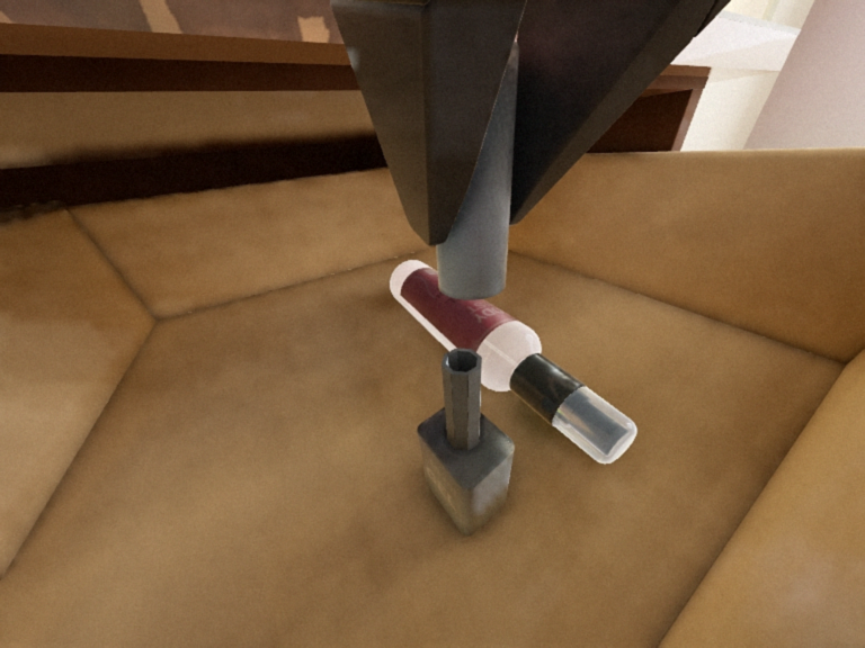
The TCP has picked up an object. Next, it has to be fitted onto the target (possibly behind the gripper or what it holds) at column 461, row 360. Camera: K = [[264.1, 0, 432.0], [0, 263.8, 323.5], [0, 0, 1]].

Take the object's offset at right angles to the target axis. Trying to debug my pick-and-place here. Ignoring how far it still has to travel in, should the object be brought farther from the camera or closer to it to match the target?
Closer
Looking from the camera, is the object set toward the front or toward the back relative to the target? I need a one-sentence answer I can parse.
It is set toward the back.
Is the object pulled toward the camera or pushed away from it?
pushed
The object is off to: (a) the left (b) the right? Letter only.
b
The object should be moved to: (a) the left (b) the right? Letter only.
a
